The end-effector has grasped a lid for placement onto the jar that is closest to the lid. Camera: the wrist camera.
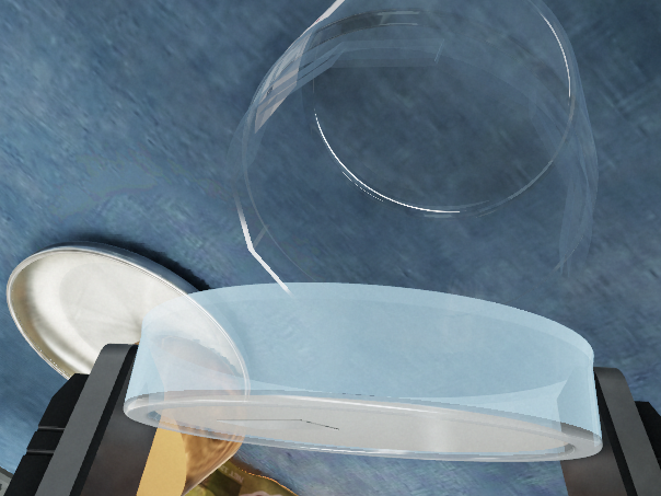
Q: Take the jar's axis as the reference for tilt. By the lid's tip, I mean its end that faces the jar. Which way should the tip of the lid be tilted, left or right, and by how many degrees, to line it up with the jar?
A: Right, 14 degrees
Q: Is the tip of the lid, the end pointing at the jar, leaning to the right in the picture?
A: No
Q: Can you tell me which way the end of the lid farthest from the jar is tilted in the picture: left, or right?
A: Right
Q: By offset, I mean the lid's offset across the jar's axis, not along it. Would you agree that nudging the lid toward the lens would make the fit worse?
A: No
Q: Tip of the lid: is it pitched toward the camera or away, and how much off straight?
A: Toward, 24°
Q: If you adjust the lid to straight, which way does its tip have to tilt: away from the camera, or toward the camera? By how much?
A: Away from the camera, 24 degrees
